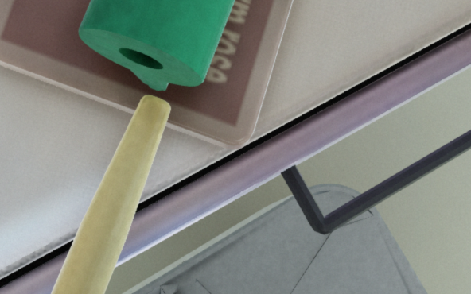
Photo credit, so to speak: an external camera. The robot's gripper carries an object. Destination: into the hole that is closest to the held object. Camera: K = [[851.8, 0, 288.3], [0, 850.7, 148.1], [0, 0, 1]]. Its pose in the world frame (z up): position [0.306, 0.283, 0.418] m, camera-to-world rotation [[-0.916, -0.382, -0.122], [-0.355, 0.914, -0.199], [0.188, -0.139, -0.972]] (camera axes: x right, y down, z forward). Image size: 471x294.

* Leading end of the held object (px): (158, 99)
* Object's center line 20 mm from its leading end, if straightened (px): (125, 181)
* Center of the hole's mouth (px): (140, 58)

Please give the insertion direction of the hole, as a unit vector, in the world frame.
[0.03, -1.00, 0.00]

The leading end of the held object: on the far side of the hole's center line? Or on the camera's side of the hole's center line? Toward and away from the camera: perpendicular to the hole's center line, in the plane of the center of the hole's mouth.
Far side

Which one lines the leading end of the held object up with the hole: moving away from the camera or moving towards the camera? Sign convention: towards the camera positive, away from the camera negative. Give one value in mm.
8.1
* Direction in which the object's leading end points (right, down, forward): [0.33, -0.92, 0.19]

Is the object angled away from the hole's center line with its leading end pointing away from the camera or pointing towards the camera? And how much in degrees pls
0.5 degrees towards
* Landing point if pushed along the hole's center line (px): (166, 78)

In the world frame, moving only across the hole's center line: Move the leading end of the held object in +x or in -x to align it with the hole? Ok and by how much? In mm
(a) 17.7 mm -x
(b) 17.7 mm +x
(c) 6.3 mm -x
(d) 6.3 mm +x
d

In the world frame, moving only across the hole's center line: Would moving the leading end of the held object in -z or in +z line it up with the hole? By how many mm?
8.4 mm +z
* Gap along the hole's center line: 5.3 mm
